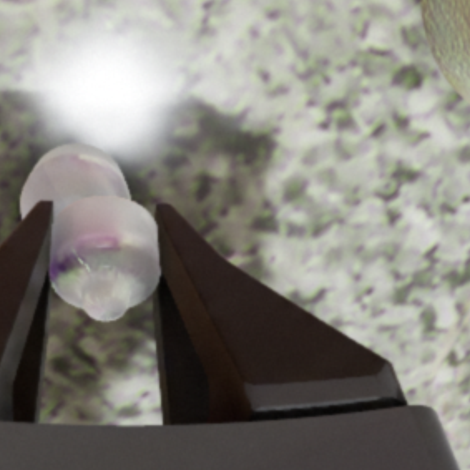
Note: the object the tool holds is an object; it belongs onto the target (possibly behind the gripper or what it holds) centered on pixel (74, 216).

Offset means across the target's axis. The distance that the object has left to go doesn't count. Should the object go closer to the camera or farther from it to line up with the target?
Farther
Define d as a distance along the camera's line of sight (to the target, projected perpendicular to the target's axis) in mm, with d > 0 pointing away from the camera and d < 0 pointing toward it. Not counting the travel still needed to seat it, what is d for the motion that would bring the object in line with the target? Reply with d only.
5.3
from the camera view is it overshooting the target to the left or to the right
to the right
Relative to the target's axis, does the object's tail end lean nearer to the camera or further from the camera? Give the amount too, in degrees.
further, 28°
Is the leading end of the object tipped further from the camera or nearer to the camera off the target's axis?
nearer
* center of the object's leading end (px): (103, 233)
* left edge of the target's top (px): (40, 215)
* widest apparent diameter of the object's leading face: 109 px
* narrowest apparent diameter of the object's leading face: 75 px
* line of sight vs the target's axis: 16°
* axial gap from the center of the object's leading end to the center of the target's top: 31.1 mm
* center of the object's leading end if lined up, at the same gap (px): (71, 256)
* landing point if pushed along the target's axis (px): (101, 197)
